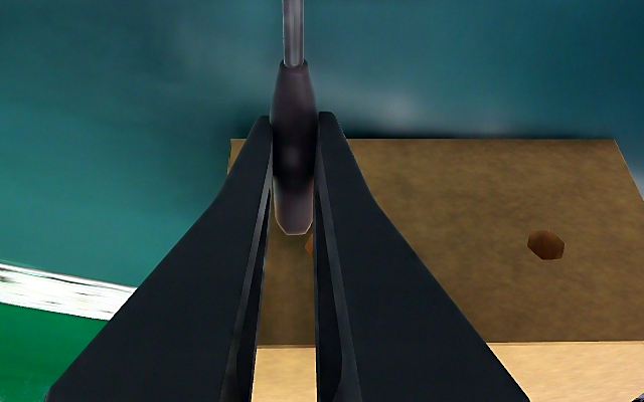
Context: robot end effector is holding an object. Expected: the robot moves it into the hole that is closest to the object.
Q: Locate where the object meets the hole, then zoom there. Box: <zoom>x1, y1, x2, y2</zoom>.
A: <zoom>210, 70, 400, 260</zoom>
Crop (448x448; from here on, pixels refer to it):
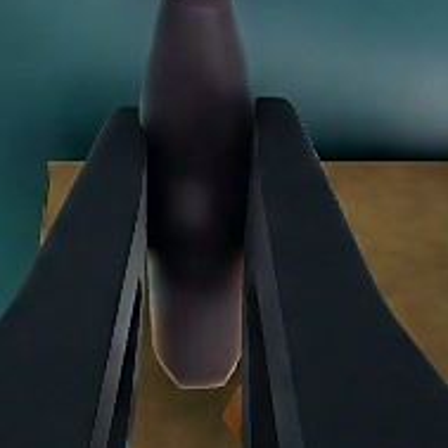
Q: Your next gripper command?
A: Move the object 8.1 mm right. Then slide it straight in.
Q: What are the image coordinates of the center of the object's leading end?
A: [199, 362]
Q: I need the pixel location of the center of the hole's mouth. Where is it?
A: [268, 414]
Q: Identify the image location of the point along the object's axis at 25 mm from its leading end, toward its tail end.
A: [198, 214]
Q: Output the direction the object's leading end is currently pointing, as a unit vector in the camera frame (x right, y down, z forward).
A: [-0.03, 0.61, 0.79]
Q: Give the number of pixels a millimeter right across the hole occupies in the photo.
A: 8.4
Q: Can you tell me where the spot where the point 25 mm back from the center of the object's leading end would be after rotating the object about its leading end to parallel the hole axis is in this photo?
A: [196, 213]
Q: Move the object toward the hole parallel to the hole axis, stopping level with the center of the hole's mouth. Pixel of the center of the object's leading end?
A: [200, 416]
